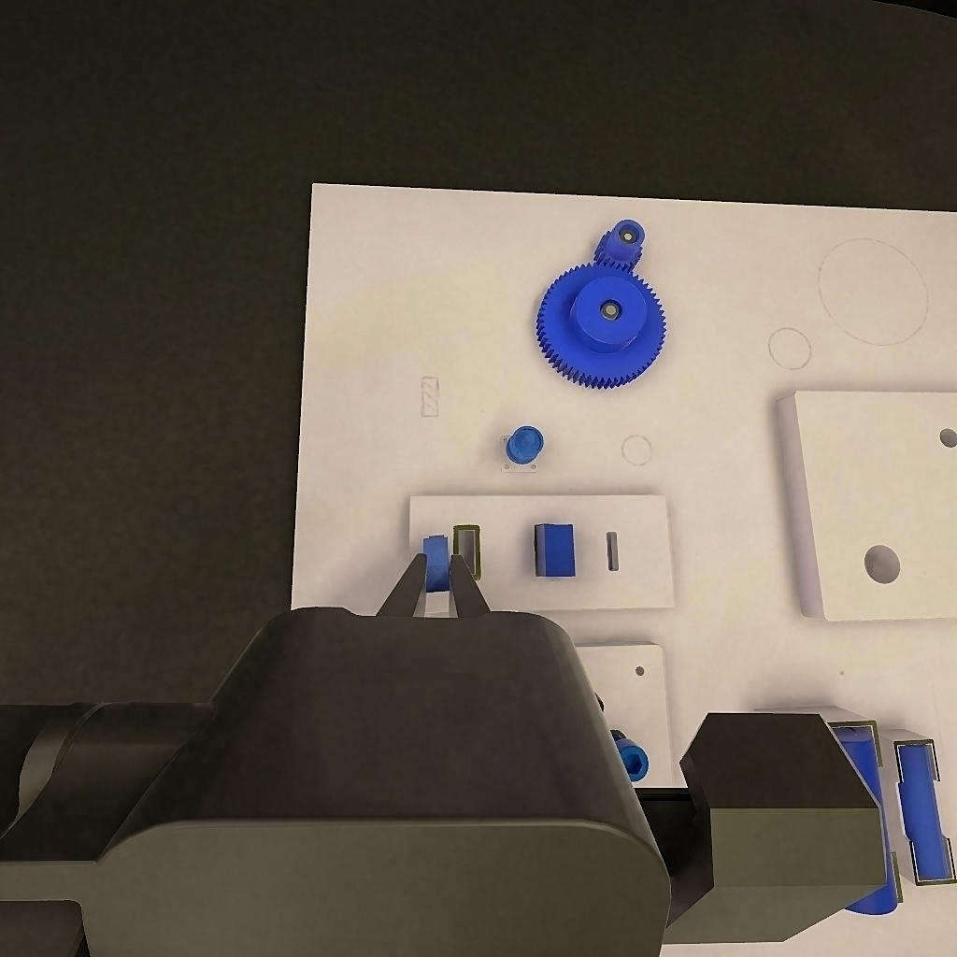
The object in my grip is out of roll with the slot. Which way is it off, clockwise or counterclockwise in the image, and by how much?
Counterclockwise, by 5.5°.
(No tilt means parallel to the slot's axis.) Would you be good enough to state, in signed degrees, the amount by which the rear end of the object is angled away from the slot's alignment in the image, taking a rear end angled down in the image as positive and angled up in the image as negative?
+17.2°
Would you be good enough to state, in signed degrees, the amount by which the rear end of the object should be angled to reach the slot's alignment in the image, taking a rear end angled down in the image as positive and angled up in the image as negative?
-17.2°
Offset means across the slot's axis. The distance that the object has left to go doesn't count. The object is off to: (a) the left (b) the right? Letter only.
a
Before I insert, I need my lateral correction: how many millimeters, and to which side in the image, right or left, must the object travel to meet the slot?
12 mm, right
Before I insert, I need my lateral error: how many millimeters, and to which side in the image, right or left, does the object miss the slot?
12 mm, left
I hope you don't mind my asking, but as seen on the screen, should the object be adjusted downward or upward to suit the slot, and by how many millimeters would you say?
Upward, 2 mm
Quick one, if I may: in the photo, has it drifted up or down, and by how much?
Down, 2 mm
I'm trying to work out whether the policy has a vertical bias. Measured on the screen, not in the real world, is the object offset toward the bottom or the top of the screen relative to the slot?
Bottom
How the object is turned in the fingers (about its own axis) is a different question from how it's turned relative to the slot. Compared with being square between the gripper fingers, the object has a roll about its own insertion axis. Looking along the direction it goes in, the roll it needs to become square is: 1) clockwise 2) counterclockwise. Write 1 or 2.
1
